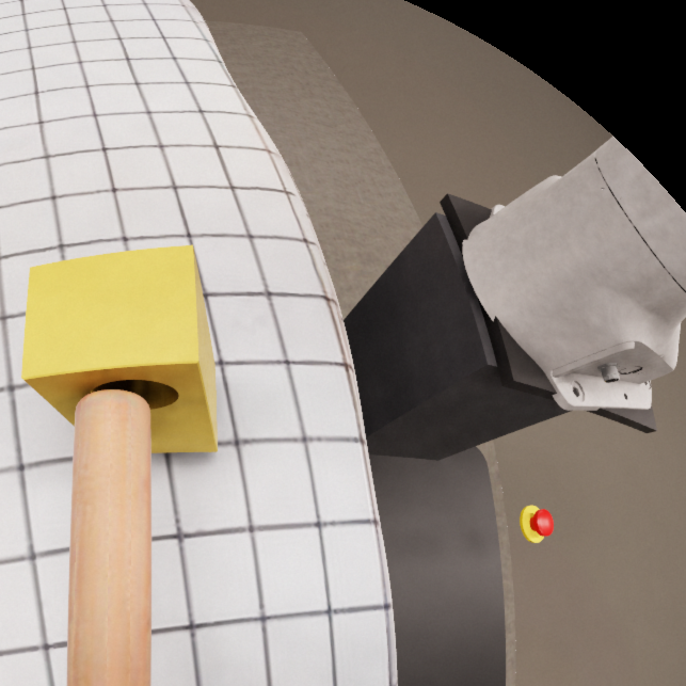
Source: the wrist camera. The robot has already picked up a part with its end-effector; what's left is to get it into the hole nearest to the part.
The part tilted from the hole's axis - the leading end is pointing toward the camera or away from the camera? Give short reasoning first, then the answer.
If it were straight, the part would be seen about 68° from end-on
It's seen about 58° from end-on
Its back end leans 68 - 58 = 10° toward the camera, so its leading end points away from the camera
Final answer: Away
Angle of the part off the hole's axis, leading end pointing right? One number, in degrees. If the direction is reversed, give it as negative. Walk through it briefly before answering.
Leading end at (112, 404)
50 mm back along its center line: (110, 529)
If it were straight, that would be at (110, 535)
The difference has a component of 0.4 px right
At about 2.91 px/mm, that's 0.4 / 2.91 = 0.1 mm
Its back end leans asin(0.1 / 50) = 0° that way
Final answer: 0
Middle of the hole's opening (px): (134, 396)
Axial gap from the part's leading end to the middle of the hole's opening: 3.7 mm
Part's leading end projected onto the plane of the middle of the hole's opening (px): (112, 395)
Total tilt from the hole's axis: 11°
